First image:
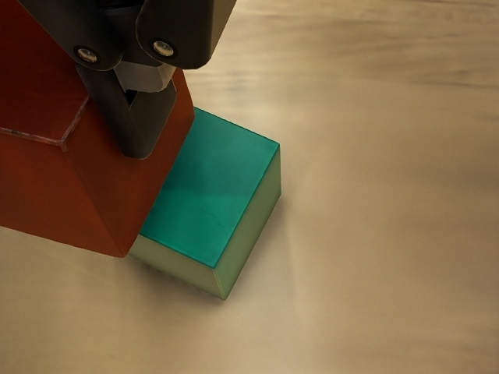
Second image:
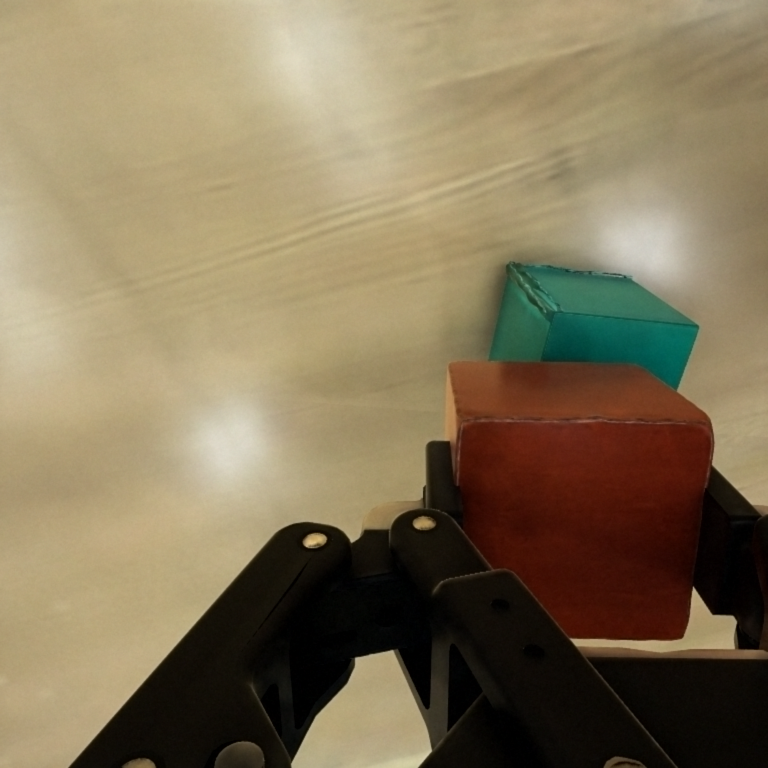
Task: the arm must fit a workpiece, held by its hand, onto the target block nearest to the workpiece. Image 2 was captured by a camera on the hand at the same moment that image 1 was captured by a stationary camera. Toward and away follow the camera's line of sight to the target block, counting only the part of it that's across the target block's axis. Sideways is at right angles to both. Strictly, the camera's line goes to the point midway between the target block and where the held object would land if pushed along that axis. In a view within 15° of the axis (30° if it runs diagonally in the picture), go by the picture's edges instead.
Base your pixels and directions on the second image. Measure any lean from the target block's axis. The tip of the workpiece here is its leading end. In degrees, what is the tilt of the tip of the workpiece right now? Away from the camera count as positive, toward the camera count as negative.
+14°
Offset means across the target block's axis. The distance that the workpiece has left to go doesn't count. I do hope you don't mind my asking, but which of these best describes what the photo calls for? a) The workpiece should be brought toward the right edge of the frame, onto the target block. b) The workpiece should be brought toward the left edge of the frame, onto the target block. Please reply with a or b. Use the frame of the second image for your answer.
a
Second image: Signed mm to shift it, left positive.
-25 mm
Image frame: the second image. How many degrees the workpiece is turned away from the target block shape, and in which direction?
8° counterclockwise
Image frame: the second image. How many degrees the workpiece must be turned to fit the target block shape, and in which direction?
8° clockwise
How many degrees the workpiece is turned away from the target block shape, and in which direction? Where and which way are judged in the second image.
8° counterclockwise
